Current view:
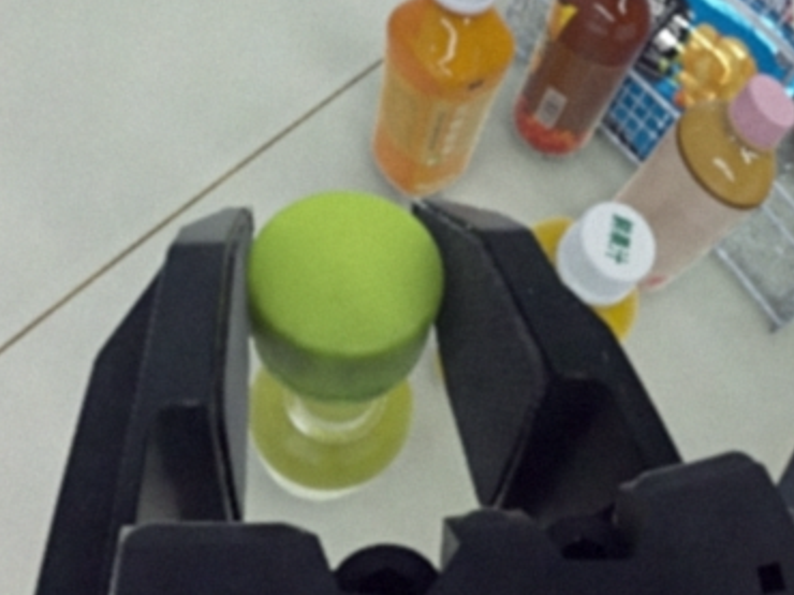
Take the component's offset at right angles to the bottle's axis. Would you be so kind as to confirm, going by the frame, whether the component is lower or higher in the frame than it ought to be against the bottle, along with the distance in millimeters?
Lower, 6 mm

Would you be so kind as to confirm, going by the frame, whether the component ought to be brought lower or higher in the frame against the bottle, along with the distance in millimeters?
Higher, 6 mm

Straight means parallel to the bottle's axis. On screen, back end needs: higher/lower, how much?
Lower, 11°

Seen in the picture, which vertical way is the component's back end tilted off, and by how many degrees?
Up, 11°

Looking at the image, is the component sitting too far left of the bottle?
Yes

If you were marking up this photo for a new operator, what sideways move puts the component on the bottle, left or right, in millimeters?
Right, 4 mm

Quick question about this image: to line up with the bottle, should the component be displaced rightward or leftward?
It should be displaced rightward.
